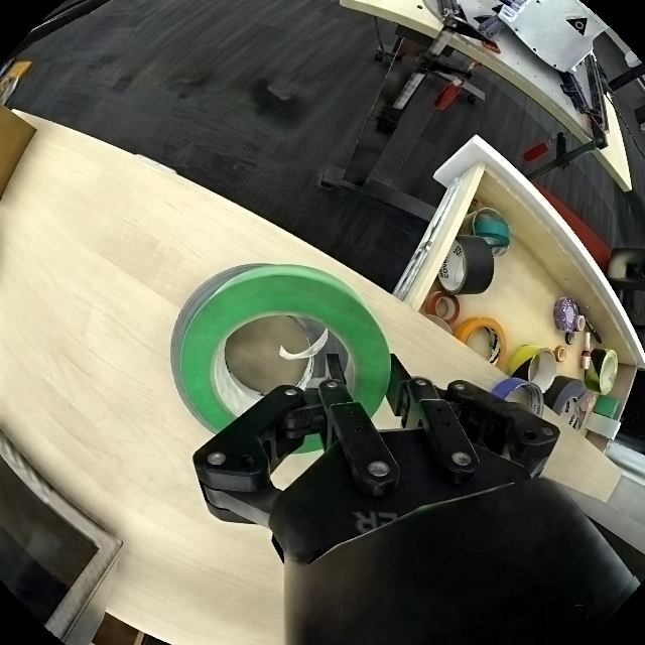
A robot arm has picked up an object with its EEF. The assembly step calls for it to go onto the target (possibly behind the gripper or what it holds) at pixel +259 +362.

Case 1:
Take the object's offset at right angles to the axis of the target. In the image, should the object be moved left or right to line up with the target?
Left
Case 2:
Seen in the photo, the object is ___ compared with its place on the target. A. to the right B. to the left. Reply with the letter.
A
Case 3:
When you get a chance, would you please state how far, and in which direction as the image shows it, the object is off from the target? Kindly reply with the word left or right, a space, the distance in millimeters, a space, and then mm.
right 18.6 mm
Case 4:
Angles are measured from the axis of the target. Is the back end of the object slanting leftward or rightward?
It slants leftward.
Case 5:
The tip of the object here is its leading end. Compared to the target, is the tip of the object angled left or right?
Right.
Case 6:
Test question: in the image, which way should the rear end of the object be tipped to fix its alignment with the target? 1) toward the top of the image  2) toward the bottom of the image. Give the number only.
1
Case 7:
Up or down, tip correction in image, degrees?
Down 19°
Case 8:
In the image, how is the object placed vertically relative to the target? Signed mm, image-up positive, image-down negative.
+6.4 mm
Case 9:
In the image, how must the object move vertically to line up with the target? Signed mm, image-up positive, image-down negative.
-6.4 mm
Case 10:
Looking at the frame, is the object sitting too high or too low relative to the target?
Too high
